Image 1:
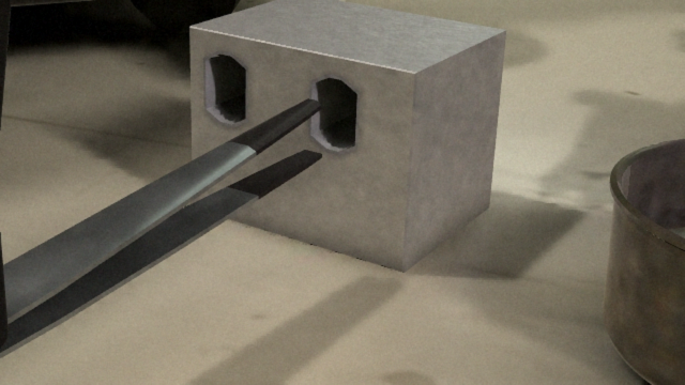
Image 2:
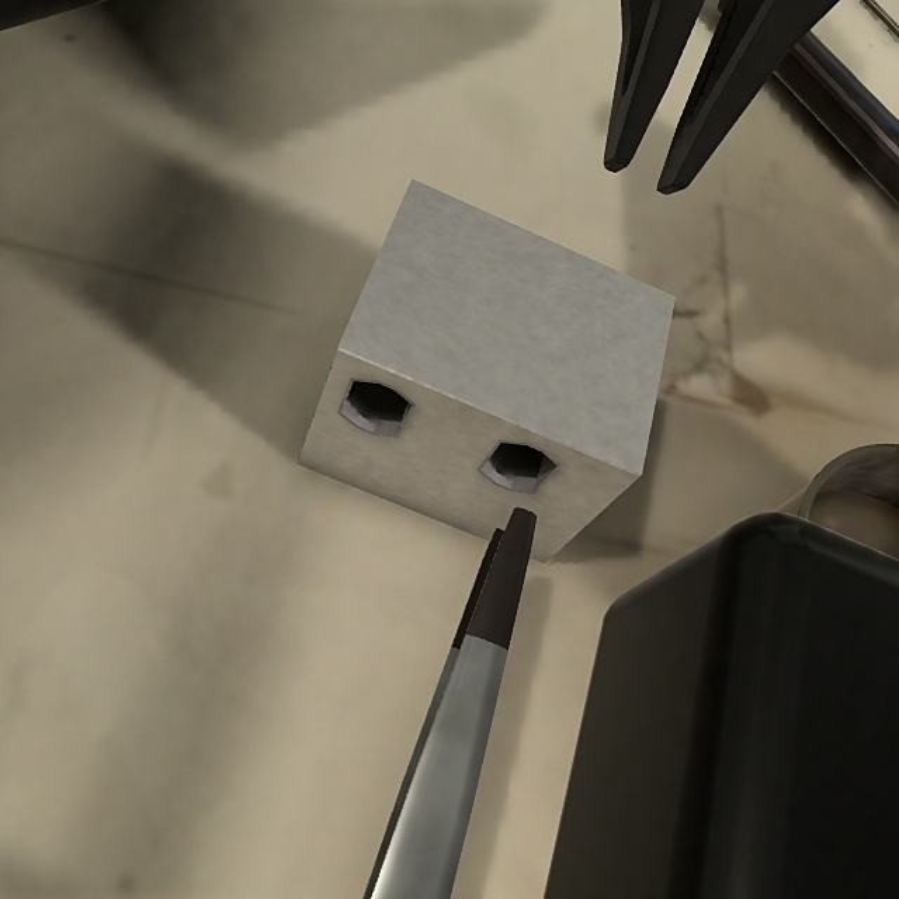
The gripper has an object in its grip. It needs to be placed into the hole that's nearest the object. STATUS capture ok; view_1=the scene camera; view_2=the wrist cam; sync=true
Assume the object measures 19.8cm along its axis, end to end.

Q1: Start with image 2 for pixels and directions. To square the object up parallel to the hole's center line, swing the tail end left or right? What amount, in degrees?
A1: 1.0 degrees right

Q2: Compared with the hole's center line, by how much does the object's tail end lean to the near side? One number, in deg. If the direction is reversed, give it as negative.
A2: -3.4

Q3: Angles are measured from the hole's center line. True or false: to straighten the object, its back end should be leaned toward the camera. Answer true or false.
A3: true

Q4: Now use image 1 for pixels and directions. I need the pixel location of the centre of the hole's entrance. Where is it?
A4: (333, 114)

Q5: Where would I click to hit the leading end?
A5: (313, 129)

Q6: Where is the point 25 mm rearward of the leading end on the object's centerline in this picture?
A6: (254, 164)

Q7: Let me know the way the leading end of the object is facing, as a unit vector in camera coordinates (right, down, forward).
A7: [0.53, -0.37, 0.77]

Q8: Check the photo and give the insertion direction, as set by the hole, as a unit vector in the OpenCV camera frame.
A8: [0.52, -0.31, 0.79]

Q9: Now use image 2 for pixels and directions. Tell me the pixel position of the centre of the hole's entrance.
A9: (518, 467)

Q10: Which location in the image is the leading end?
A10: (515, 522)

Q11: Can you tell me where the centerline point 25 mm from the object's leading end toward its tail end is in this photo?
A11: (485, 626)

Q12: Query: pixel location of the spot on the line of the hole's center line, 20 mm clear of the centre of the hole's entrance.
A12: (497, 542)

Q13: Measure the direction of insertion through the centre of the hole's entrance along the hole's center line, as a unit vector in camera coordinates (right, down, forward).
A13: [0.27, -0.81, 0.53]

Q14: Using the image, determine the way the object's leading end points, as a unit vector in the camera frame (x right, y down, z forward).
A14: [0.29, -0.83, 0.48]

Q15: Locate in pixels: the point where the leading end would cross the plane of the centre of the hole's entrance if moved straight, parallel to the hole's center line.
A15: (529, 471)

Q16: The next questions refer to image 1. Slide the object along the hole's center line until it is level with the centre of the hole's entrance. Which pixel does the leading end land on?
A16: (342, 115)
